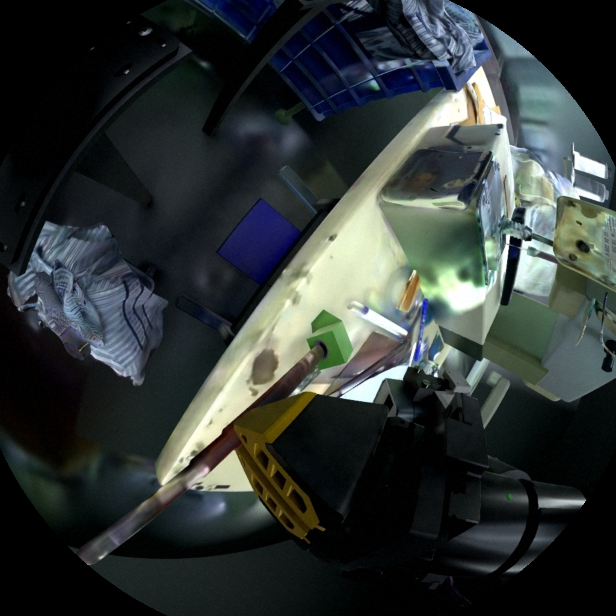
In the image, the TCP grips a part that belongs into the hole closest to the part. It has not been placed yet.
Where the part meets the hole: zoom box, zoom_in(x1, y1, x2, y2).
zoom_in(270, 290, 370, 390)
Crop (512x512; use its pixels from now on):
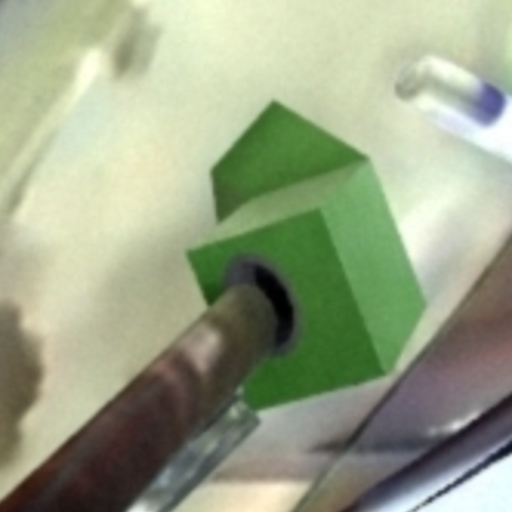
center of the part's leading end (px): [258, 310]
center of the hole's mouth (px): [261, 305]
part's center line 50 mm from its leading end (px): [114, 457]
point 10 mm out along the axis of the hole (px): [242, 326]
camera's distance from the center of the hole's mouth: 20.2 cm
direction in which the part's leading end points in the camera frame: [0.43, -0.24, 0.87]
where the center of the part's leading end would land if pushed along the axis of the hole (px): [262, 305]

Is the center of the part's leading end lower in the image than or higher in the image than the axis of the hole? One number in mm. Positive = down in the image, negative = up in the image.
0.0

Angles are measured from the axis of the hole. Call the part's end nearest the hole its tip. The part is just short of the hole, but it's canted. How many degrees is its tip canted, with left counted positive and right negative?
-4°

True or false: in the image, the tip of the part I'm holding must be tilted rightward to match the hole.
False

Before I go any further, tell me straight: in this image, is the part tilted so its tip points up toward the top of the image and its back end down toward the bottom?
Yes
